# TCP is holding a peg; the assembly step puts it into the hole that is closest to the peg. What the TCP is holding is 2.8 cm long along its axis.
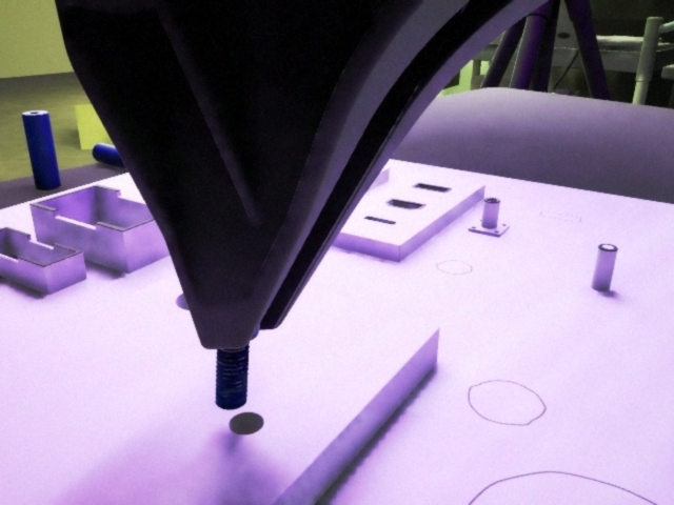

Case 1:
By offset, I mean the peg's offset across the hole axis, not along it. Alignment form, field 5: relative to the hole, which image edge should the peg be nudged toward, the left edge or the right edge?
Right edge

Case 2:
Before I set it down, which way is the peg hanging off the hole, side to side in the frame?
Left

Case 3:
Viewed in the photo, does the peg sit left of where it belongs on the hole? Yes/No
Yes

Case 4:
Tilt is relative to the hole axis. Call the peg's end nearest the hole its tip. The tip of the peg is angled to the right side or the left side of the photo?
It is angled to the left side.
